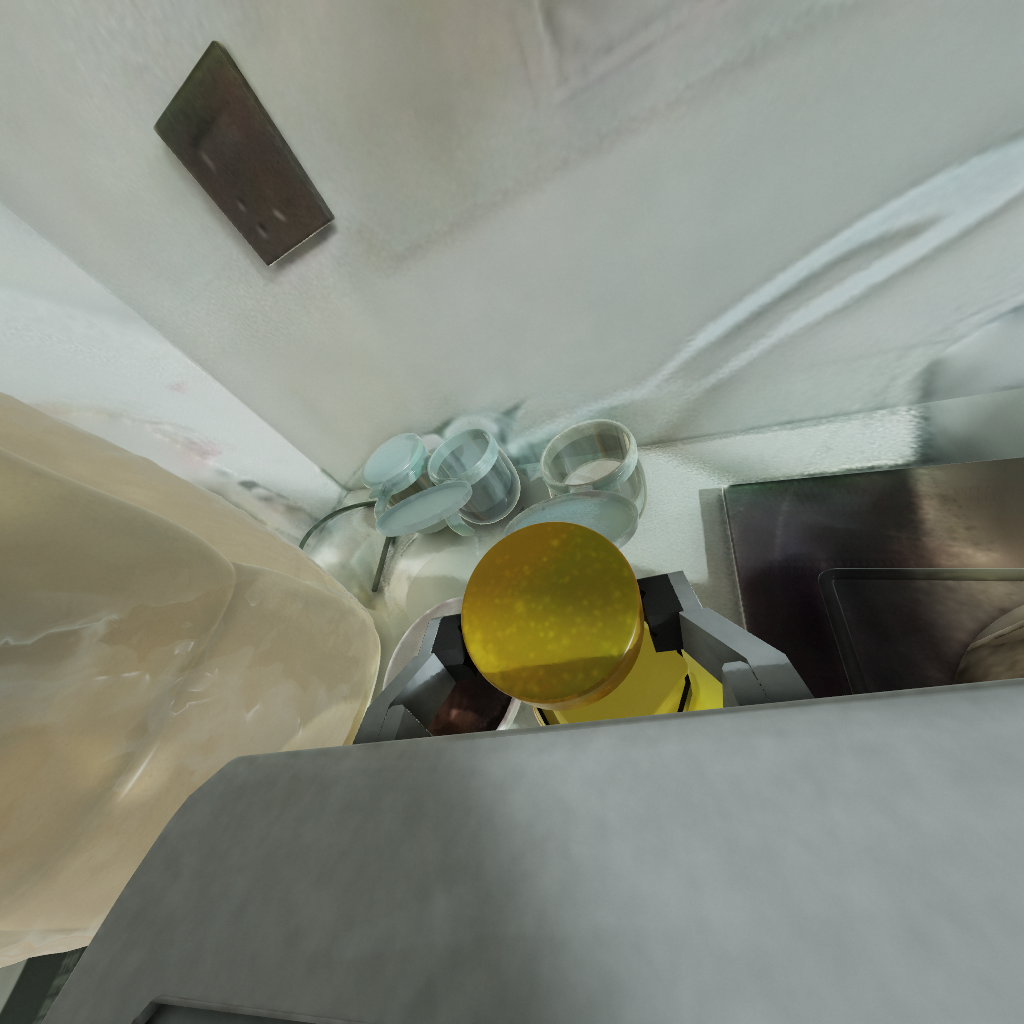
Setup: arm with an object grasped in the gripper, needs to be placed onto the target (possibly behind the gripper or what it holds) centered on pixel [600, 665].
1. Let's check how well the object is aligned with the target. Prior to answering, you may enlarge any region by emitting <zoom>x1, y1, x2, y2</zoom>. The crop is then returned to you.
<zoom>370, 410, 830, 870</zoom>
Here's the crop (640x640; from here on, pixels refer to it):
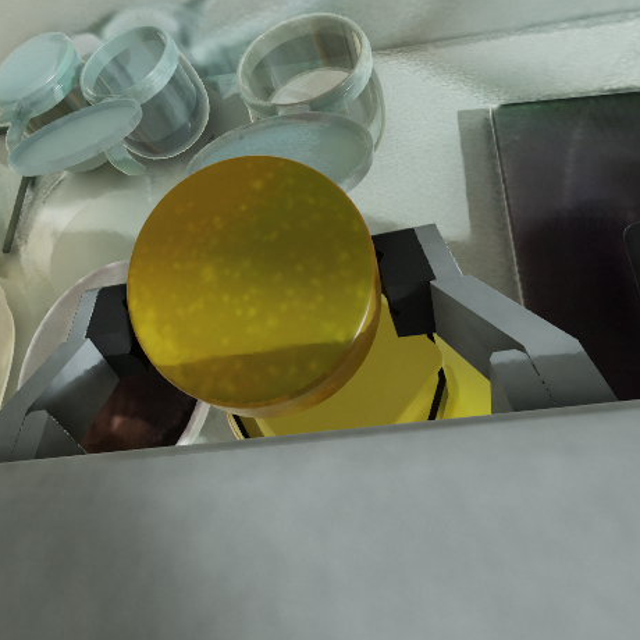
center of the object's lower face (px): (259, 286)
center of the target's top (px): (320, 356)
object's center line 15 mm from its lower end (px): (245, 268)
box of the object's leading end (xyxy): [155, 186, 381, 418]
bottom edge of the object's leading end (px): (273, 418)
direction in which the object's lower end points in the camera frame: [0.34, 0.54, 0.77]
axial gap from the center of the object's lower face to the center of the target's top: 7.5 mm
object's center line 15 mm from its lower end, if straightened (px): (240, 264)
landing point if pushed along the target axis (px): (267, 296)

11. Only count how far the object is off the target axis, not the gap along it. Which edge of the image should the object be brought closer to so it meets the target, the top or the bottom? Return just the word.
bottom

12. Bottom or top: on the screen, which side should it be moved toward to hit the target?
bottom

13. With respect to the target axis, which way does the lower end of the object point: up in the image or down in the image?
up

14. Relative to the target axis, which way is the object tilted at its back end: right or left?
right

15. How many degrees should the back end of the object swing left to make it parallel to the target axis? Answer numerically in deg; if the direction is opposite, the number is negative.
4
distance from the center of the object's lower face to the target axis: 21.0 mm
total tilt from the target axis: 6°
